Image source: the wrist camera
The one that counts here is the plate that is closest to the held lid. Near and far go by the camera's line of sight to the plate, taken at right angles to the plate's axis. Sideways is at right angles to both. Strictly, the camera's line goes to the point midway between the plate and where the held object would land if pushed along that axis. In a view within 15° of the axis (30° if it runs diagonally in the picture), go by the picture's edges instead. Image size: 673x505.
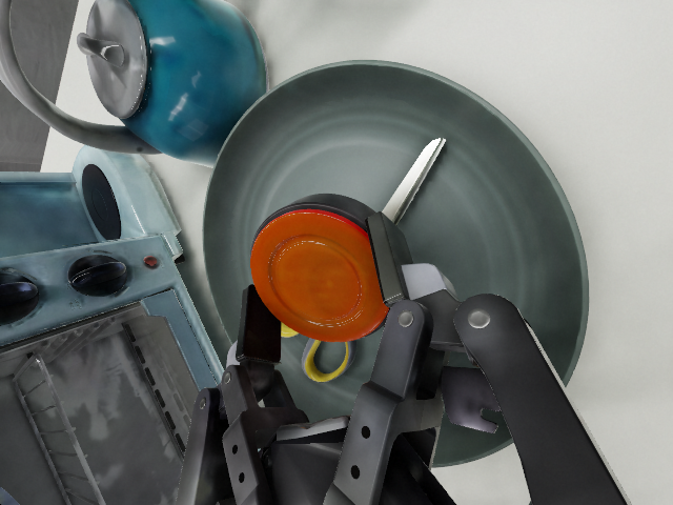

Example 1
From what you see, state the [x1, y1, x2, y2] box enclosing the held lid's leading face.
[270, 192, 403, 319]
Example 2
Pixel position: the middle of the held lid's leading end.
(332, 262)
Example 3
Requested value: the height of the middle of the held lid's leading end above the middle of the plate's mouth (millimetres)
19.2
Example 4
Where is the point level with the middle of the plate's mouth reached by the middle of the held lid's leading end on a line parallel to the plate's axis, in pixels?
(348, 254)
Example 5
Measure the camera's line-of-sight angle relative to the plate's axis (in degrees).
38
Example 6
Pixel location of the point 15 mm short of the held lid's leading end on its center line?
(322, 275)
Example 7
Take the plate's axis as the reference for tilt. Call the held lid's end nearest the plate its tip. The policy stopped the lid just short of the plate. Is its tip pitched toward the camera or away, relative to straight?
Its tip is pitched away from the camera.
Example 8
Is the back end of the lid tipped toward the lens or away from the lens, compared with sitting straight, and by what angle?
Toward the lens, 5°
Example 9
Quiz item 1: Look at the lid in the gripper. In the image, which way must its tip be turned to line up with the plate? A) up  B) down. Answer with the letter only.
B
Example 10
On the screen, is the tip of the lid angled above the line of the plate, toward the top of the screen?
Yes
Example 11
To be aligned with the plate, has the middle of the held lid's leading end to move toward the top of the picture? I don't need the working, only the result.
no
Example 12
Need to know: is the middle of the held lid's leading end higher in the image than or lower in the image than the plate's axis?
higher
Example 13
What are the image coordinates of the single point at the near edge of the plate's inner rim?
(545, 172)
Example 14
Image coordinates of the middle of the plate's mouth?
(326, 287)
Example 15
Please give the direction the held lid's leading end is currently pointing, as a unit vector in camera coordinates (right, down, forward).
[0.30, -0.40, 0.87]
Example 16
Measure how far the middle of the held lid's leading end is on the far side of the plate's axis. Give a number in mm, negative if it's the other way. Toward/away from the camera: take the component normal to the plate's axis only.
-26.5
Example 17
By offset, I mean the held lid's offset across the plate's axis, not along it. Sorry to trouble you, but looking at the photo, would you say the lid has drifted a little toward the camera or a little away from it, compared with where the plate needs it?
toward
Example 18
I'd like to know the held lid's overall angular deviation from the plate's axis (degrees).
16
